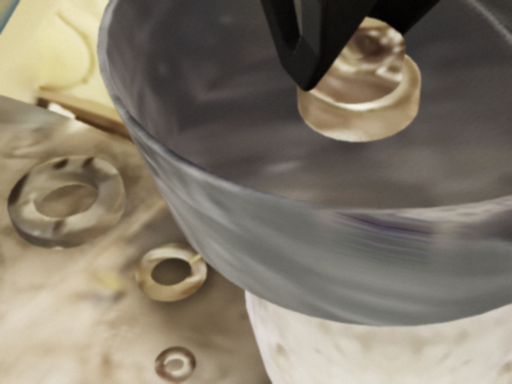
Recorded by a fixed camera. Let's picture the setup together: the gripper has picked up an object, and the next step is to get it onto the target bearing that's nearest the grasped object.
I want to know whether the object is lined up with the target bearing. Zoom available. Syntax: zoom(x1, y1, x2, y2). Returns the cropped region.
zoom(190, 0, 430, 240)
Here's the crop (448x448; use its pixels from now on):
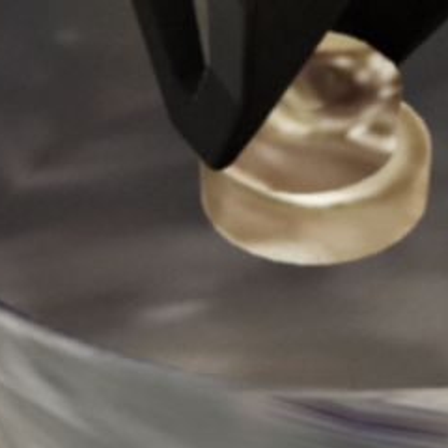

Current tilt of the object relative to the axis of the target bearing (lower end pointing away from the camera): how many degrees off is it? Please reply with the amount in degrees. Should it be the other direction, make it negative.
0

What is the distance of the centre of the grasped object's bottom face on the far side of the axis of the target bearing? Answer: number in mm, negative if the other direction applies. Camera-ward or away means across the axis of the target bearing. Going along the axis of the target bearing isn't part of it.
3

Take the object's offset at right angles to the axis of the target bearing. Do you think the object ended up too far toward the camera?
No
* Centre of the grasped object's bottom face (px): (300, 133)
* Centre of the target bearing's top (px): (314, 144)
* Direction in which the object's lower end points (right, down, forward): [0.06, 0.71, 0.70]

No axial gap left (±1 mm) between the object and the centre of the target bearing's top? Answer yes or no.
Yes
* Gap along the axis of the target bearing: 0 mm
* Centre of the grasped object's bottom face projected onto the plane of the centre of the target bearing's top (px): (300, 135)
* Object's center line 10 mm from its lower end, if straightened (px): (300, 85)
